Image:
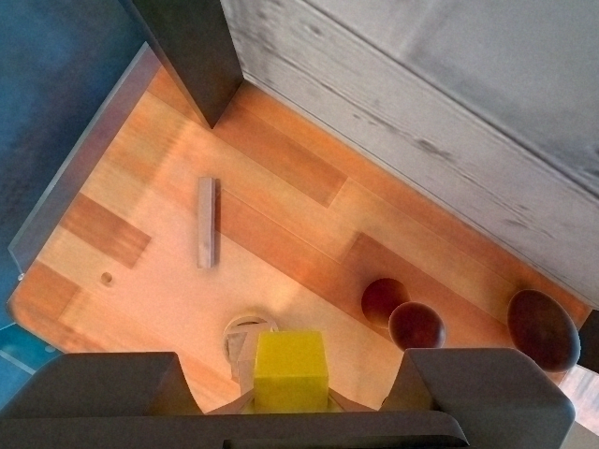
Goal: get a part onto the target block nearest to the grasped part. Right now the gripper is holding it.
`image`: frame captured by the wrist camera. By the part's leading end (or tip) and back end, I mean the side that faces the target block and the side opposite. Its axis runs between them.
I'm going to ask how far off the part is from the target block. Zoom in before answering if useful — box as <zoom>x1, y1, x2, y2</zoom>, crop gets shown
<zoom>170, 249, 370, 449</zoom>
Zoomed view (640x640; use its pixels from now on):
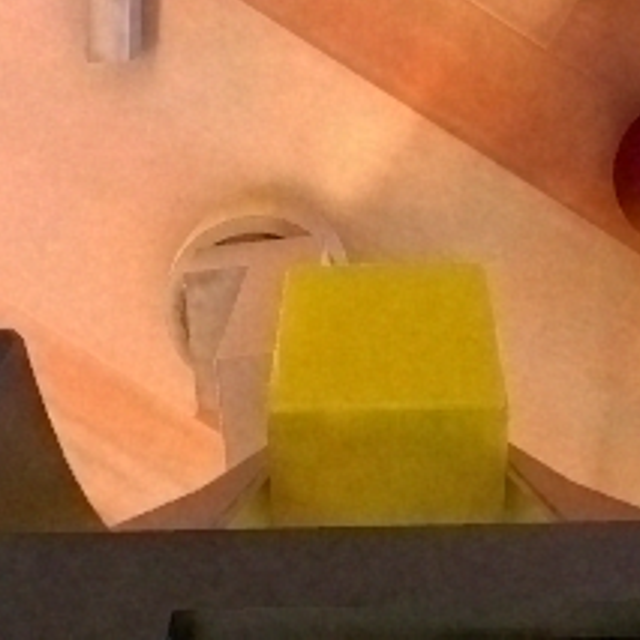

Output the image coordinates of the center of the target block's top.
(267, 440)

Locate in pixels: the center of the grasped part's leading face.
(387, 426)

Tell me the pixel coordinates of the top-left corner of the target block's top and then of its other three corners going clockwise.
(209, 358), (303, 346), (324, 523), (230, 535)

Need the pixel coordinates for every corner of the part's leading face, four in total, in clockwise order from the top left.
(286, 261), (486, 258), (476, 573), (297, 577)

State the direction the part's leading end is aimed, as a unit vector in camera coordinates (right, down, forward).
[-0.03, -0.29, 0.96]

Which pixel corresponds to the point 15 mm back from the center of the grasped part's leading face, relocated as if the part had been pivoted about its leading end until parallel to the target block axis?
(387, 483)

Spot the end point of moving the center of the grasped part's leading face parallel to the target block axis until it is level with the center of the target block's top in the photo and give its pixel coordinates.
(386, 390)

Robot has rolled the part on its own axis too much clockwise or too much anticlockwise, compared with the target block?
clockwise

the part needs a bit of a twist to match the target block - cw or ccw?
ccw

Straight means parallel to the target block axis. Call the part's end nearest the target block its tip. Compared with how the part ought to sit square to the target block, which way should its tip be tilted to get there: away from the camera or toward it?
Away from the camera

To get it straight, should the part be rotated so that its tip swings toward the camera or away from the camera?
Away from the camera

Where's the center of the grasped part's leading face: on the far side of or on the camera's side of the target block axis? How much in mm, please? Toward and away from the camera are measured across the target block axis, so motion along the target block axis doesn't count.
Camera's side, 10 mm

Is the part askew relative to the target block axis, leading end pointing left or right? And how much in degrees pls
Left, 2°

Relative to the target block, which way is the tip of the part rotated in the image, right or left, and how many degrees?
Left, 2 degrees
